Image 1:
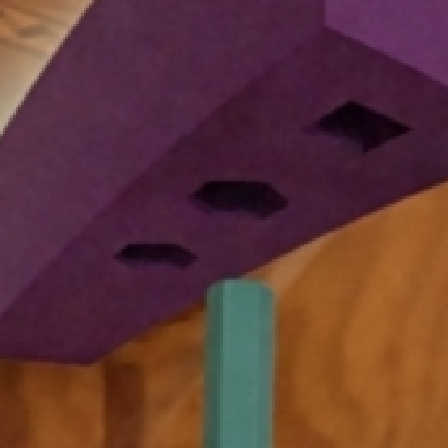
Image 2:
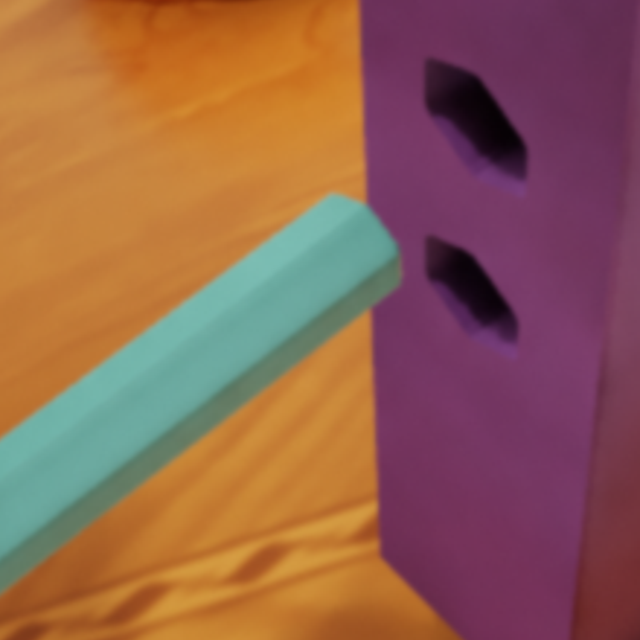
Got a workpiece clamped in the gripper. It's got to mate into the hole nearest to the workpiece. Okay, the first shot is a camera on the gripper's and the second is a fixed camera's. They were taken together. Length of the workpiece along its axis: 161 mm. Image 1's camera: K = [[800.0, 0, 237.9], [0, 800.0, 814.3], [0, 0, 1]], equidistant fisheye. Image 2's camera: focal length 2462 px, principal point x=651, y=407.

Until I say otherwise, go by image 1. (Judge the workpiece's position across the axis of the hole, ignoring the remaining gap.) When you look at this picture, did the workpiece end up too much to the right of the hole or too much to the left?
right
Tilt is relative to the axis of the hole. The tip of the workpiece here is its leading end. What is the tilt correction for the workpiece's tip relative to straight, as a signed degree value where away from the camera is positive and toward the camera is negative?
+2°
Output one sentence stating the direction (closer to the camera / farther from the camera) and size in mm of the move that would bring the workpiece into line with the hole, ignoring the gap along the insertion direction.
Move it 2 mm closer to the camera.
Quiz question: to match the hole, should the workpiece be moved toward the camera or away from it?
Toward it
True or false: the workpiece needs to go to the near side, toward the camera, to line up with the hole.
True
